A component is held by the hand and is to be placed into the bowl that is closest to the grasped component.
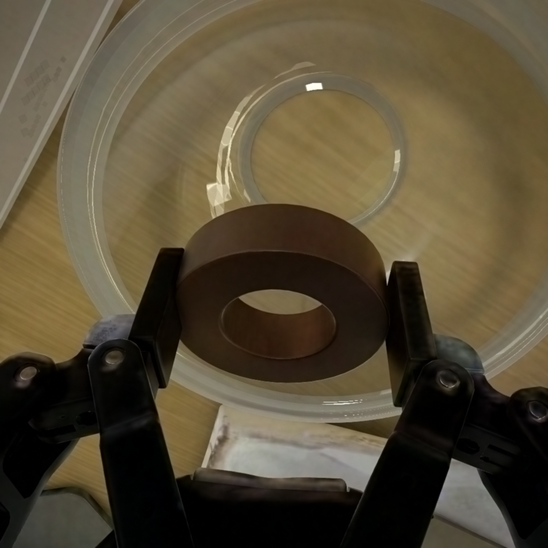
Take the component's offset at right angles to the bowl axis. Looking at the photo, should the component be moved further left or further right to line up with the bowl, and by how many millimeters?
Further right, 14 mm
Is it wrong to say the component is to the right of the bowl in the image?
Yes
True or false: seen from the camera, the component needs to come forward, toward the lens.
True
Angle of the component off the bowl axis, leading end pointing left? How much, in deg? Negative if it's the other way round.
-1
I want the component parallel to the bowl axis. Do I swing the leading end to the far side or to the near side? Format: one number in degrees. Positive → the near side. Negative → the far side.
-13
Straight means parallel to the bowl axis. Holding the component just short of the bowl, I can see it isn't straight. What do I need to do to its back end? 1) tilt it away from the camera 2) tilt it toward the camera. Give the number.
2
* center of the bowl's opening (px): (326, 250)
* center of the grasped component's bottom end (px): (281, 280)
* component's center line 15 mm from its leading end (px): (278, 317)
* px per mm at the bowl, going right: 3.0
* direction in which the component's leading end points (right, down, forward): [0.07, -0.74, 0.67]
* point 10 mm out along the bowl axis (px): (326, 267)
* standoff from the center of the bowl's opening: 10 mm
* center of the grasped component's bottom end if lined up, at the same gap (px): (326, 267)
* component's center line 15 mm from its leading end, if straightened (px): (279, 309)
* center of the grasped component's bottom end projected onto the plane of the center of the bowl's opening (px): (283, 263)
